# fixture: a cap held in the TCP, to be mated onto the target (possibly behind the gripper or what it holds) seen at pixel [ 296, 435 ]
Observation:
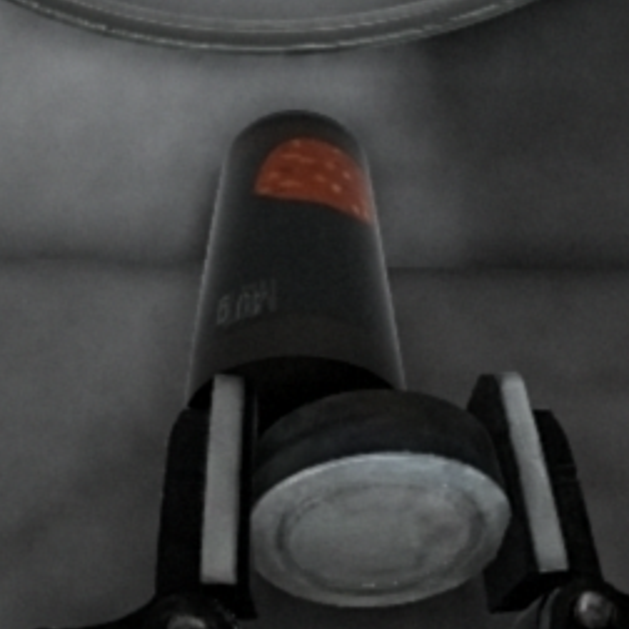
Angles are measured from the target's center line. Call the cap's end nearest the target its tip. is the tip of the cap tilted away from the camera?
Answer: yes
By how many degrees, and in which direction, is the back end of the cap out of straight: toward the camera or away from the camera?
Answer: 5.2°, toward the camera
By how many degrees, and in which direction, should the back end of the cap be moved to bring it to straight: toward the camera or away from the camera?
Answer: 5.2°, away from the camera
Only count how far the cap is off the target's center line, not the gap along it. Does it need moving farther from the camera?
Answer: Yes.
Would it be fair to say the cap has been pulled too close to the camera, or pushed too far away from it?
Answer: pulled
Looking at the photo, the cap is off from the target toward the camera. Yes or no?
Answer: Yes
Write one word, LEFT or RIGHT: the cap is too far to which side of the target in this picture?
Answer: RIGHT
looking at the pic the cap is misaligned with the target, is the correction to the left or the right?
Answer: to the left
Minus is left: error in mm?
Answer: 12 mm
